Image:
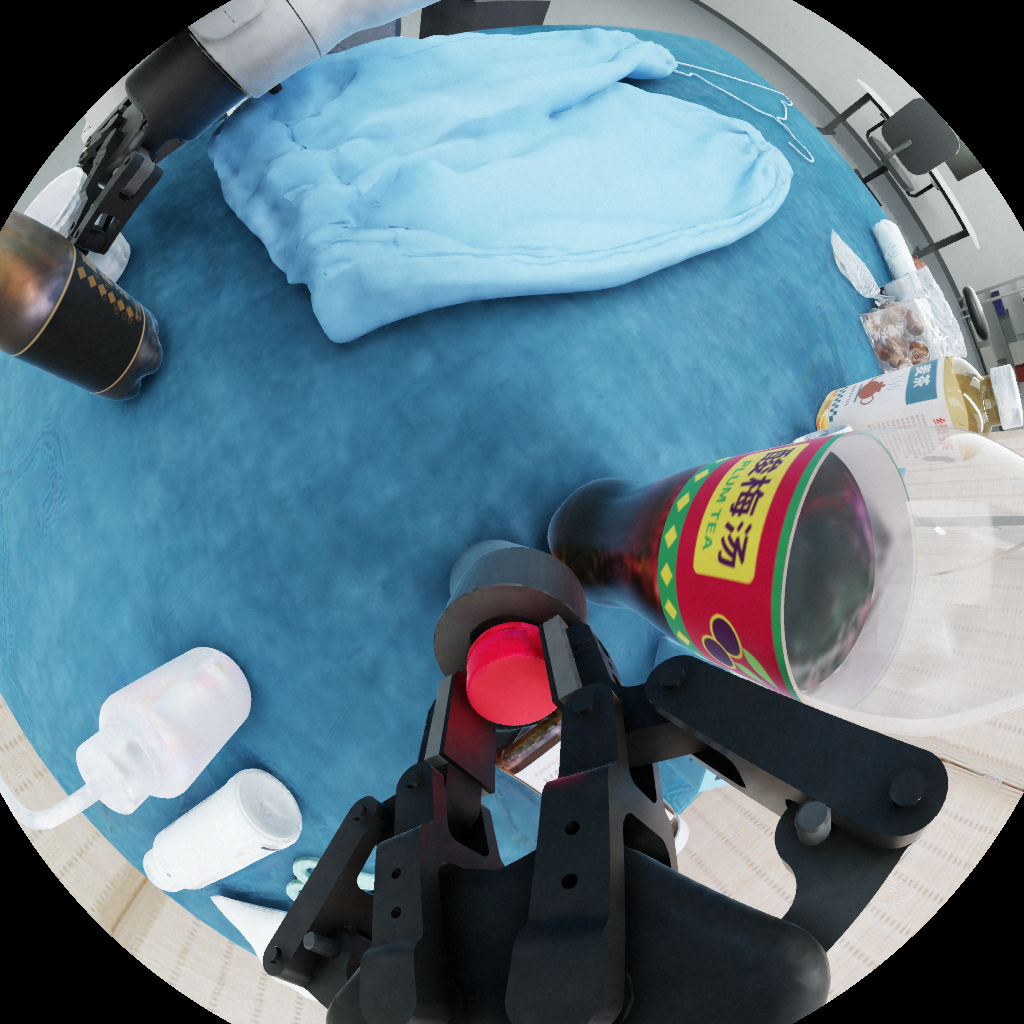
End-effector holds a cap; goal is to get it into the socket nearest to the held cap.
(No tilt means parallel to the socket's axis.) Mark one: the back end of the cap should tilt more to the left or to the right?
left

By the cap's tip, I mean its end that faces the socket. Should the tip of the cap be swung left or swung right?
It should be swung right.
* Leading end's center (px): (514, 661)
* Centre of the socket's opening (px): (511, 655)
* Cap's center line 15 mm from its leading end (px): (517, 690)
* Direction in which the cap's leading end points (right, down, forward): [-0.05, -0.27, 0.96]
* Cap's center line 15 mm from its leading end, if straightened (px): (509, 690)
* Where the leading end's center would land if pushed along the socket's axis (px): (515, 655)
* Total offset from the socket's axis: 1.5 mm
